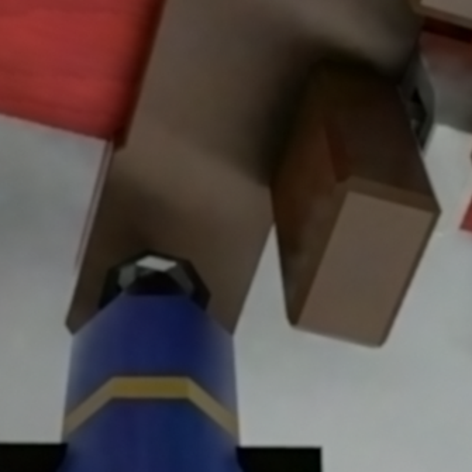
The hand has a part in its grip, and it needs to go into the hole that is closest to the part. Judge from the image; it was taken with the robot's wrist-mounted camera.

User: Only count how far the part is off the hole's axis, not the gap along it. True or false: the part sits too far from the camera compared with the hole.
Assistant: False
